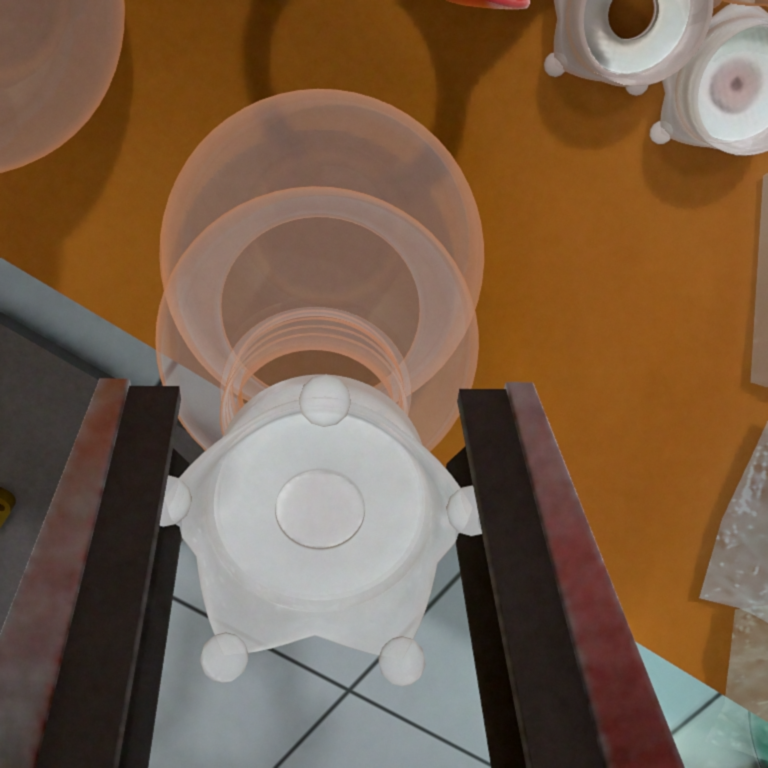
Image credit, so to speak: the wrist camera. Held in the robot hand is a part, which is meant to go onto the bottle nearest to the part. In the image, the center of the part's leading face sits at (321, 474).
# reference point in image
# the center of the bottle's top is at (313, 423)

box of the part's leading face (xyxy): [215, 374, 426, 568]
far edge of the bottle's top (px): (310, 501)
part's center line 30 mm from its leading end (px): (318, 555)
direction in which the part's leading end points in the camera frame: [-0.05, -0.30, 0.95]
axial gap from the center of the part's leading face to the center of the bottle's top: 15.7 mm
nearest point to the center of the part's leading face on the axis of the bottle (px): (311, 465)
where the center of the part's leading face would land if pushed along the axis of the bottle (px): (323, 432)
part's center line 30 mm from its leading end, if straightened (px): (317, 581)
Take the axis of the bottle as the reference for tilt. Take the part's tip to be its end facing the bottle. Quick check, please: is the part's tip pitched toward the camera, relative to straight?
No
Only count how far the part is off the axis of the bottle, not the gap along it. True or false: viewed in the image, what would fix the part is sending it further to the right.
False
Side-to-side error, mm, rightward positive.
2.0 mm
